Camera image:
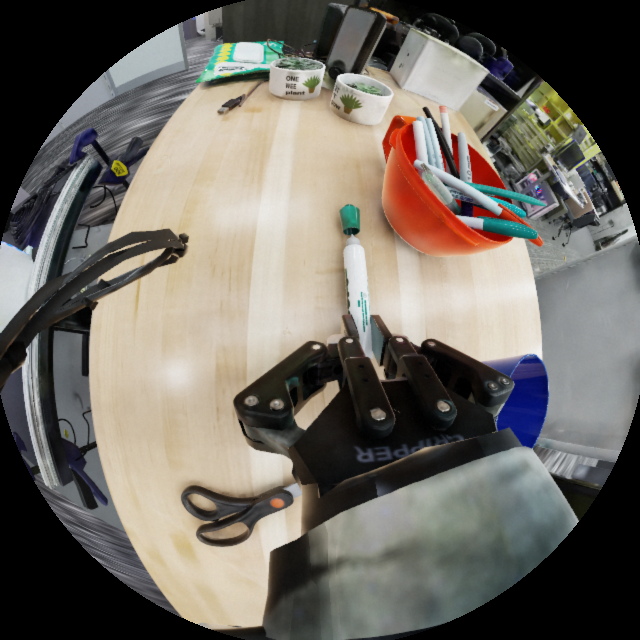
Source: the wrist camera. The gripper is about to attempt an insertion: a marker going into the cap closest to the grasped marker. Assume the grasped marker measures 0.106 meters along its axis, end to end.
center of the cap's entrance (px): [351, 231]
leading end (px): [352, 234]
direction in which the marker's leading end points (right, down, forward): [-0.02, -0.98, 0.22]
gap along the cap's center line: 4 mm
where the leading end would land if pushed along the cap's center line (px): [351, 230]
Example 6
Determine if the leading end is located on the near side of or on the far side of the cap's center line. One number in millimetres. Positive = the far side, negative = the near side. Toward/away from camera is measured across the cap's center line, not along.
-2
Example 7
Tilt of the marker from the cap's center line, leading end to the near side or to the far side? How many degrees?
5 deg to the far side
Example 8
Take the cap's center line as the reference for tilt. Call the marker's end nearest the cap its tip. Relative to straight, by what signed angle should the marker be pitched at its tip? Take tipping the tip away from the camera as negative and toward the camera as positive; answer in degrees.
+5°
